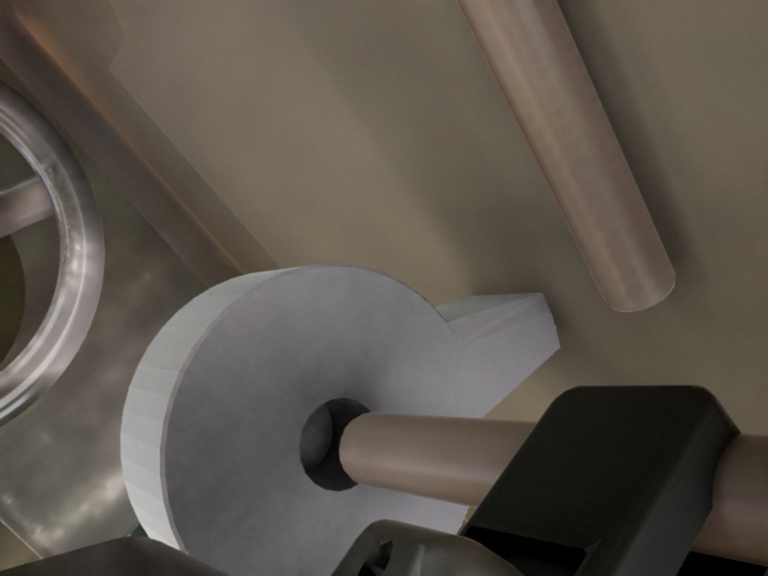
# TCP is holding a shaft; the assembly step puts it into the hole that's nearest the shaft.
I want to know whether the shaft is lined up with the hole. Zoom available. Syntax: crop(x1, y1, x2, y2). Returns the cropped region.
crop(280, 276, 580, 576)
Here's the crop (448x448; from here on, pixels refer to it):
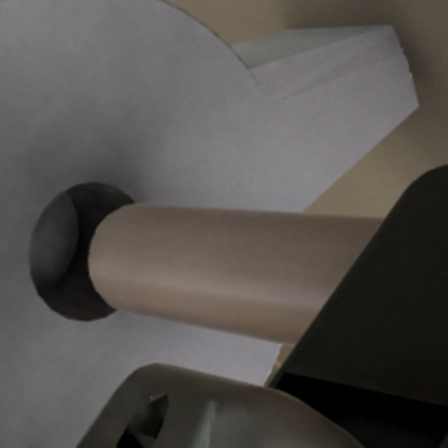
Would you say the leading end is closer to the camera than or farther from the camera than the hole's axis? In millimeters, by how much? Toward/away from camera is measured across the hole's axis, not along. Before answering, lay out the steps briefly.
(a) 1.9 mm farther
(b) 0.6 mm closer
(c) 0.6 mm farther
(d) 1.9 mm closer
Leading end at (131, 257), hole at (90, 251)
Gap along the axis ≈ 5.9 mm
Pushed straight in, it lands at (105, 251)
Its miss has a component of 14.4 px farther from the camera
Scale that way ≈ 7.44 px/mm
Offset = 14.4 / 7.44 = 1.9 mm
Final answer: a
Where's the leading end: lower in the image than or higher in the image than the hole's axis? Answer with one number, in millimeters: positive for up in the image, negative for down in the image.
0.4
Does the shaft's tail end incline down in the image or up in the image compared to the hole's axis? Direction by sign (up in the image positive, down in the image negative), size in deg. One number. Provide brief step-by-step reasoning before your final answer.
Leading end at (131, 257)
30 mm back along its center line: (299, 279)
If it were straight, that would be at (297, 298)
The difference has a component of 19.3 px up in the image
At about 11.0 px/mm, that's 19.3 / 11.0 = 1.8 mm
Its tail end leans asin(1.8 / 30) = 3° that way, so its leading end points down in the image
Final answer: 3
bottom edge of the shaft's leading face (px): (120, 312)
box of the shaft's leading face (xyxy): [84, 203, 176, 312]
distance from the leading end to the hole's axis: 2.0 mm
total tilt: 3°
